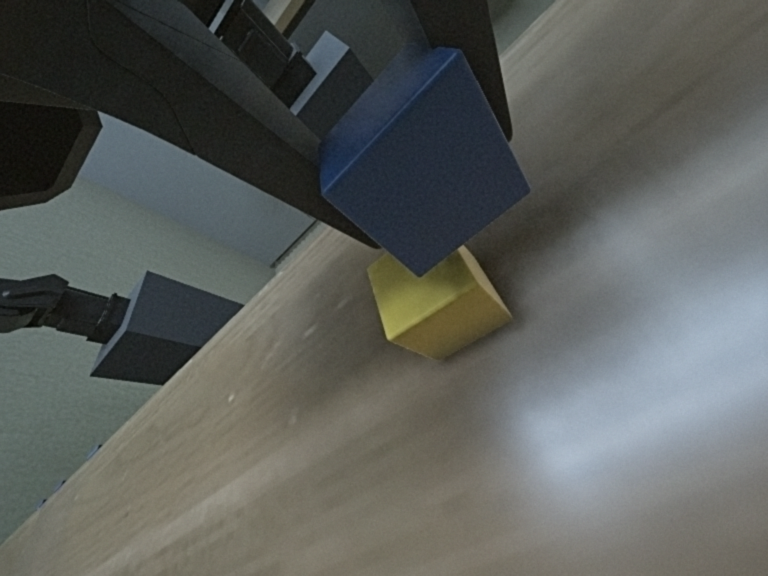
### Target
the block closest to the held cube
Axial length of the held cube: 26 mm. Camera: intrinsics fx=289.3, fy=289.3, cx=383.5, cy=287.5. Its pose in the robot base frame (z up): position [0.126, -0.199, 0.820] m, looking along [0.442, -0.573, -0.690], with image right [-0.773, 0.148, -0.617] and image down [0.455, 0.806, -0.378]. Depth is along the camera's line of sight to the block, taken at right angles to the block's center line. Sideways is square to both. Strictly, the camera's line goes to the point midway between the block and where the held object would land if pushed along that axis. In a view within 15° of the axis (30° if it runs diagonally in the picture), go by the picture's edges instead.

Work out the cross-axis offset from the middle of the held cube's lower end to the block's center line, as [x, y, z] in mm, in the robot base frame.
[18.0, 0.7, 0.0]

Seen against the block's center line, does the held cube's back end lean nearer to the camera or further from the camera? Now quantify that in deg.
Further, 8°

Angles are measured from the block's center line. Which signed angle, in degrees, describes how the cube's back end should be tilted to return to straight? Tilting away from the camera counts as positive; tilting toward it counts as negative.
-8°

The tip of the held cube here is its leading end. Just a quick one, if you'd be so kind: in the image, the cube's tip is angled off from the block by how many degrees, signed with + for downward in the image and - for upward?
+2°

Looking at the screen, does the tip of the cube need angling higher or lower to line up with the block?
Higher

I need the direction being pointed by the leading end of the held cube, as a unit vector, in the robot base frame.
[-0.02, 0.13, -0.99]

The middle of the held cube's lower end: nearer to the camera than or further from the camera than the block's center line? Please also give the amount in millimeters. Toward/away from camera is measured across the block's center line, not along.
Nearer, 6 mm

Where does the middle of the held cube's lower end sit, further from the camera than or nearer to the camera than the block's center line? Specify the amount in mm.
Nearer, 6 mm

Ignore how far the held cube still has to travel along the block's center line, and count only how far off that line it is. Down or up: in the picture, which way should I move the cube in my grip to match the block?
down

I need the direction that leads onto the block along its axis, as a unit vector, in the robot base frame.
[0.00, 0.00, -1.00]

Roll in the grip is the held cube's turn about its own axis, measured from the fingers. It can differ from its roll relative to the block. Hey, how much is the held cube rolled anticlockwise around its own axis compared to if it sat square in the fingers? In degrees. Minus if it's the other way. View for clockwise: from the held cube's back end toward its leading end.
1

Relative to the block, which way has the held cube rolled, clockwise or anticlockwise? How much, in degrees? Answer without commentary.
Anticlockwise, 3°

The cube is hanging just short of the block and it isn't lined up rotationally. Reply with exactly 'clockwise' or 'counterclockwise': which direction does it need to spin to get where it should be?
clockwise

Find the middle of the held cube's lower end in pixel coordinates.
[449, 210]

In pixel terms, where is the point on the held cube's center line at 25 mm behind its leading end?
[371, 114]

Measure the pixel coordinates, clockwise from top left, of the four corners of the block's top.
[364, 267], [435, 212], [478, 283], [386, 342]

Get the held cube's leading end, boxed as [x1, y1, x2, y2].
[393, 149, 534, 280]

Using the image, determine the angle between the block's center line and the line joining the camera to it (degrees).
43°

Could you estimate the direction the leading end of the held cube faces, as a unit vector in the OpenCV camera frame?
[0.65, 0.47, 0.60]

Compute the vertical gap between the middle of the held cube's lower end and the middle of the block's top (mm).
12 mm

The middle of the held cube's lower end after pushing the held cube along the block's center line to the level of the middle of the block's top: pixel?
[471, 236]

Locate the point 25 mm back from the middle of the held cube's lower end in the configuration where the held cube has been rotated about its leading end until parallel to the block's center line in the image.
[376, 121]
